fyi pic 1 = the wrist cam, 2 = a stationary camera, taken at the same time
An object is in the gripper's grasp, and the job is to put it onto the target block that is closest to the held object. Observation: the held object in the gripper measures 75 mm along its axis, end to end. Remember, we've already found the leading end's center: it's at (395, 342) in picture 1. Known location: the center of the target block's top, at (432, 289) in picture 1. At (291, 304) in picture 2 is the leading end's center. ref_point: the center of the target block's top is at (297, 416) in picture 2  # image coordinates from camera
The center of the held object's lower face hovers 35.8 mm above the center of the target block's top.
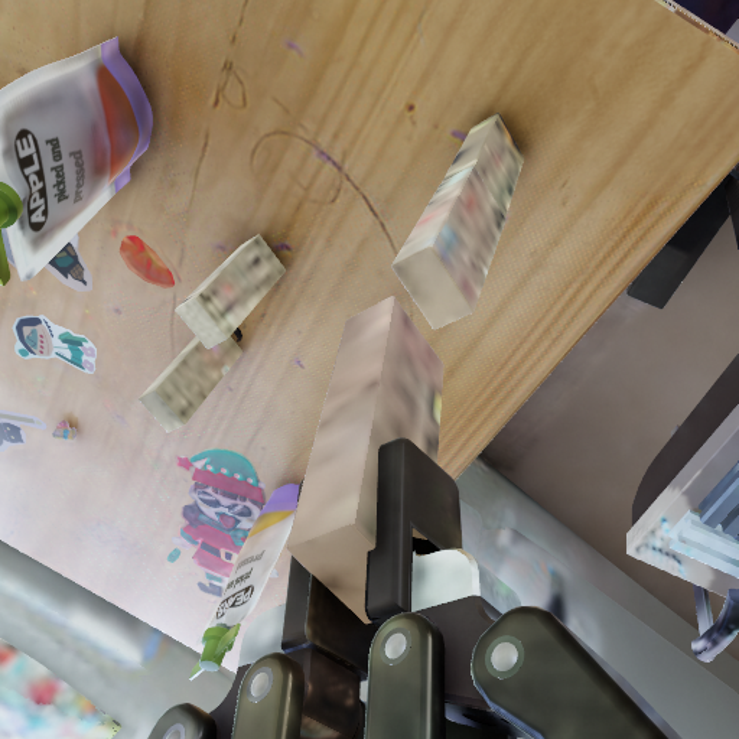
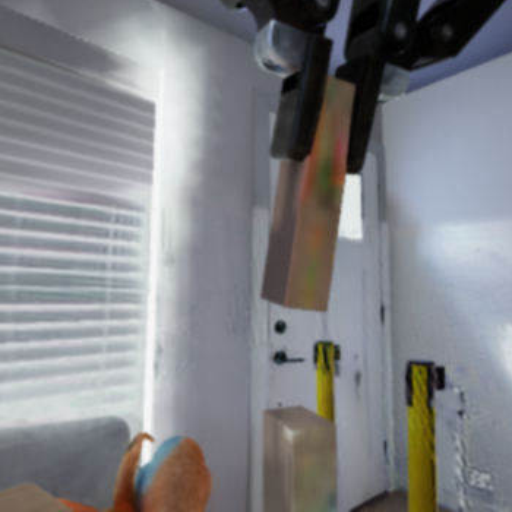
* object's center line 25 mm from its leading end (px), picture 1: (386, 402)
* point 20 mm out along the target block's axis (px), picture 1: (417, 322)
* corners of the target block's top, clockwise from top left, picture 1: (389, 266), (430, 244), (475, 312), (433, 331)
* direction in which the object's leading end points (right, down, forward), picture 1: [0.12, -0.59, 0.80]
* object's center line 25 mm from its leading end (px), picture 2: (302, 232)
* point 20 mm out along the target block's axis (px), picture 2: (297, 353)
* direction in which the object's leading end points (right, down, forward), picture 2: [-0.15, 0.99, -0.05]
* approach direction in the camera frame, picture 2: [0.00, 0.99, -0.12]
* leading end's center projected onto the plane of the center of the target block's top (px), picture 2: (292, 413)
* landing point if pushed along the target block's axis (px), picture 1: (425, 280)
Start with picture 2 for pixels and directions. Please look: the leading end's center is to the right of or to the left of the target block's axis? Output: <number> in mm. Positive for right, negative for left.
-1.7
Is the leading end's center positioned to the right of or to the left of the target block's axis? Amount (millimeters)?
1.7 mm left
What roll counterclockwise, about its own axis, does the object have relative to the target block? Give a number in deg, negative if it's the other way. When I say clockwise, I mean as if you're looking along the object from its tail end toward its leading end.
-1
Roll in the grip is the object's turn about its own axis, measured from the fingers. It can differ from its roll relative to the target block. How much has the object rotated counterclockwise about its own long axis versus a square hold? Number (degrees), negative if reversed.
-1
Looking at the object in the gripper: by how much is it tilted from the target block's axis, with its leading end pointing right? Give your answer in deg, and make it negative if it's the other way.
-9
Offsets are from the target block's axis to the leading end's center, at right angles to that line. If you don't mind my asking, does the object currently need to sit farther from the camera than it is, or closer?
closer
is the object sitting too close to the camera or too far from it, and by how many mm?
too far from the camera, 3.1 mm
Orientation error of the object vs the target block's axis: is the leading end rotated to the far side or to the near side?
far side
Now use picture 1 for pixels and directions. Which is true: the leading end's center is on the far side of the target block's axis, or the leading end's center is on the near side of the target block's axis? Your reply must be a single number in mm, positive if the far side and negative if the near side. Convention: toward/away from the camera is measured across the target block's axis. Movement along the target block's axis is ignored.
-1.8
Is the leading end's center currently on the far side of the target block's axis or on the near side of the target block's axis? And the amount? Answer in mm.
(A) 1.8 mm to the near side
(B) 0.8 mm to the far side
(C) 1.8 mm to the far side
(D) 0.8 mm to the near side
A
